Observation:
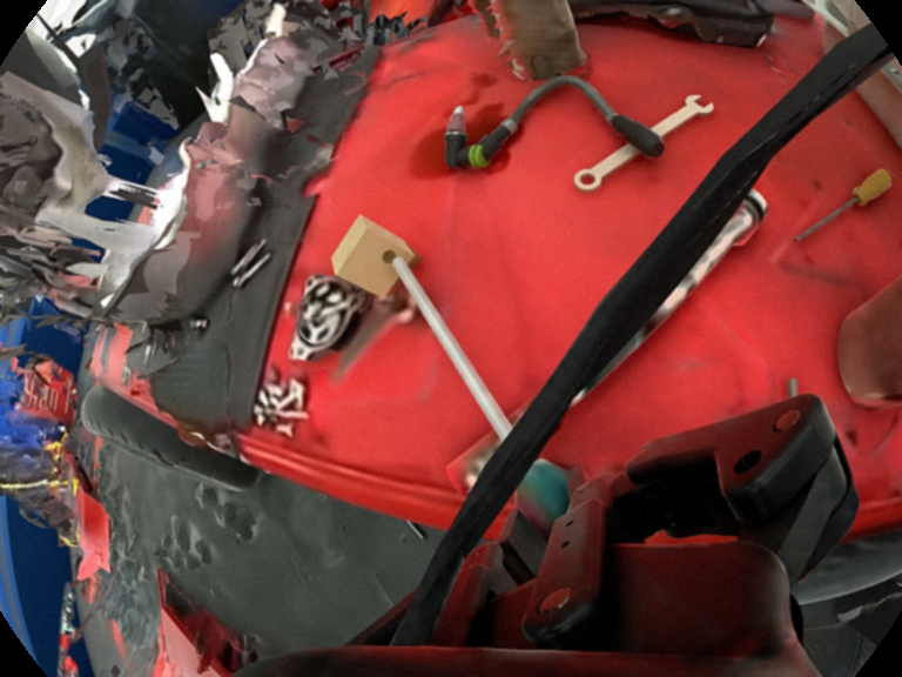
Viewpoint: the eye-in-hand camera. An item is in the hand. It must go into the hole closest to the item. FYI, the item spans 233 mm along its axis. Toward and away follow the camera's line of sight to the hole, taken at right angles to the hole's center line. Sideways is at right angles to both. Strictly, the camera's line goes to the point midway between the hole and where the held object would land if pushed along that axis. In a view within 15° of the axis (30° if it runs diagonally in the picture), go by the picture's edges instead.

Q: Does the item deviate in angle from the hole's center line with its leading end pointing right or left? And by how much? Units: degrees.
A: Left, 1°
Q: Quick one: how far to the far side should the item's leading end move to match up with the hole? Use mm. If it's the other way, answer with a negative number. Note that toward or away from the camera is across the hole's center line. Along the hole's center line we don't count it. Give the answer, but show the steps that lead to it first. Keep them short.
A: Leading end at (397, 260), hole at (389, 256)
Gap along the axis ≈ 9.7 mm
Pushed straight in, it lands at (393, 254)
Its miss has a component of 0.2 px to the near side
Scale that way ≈ 1.46 px/mm
Offset = 0.2 / 1.46 = 0.1 mm
=> +0.1
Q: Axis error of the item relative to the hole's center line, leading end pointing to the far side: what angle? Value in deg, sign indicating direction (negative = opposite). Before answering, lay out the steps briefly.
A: Leading end at (397, 260)
50 mm back along its center line: (435, 322)
If it were straight, that would be at (423, 304)
The difference has a component of 24.3 px to the far side
At about 1.62 px/mm, that's 24.3 / 1.62 = 15.0 mm
Its rear end leans asin(15.0 / 50) = 17° that way, so its leading end points to the near side
=> -17
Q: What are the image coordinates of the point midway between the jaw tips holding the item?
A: (557, 506)
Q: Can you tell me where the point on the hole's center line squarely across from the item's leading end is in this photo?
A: (392, 263)
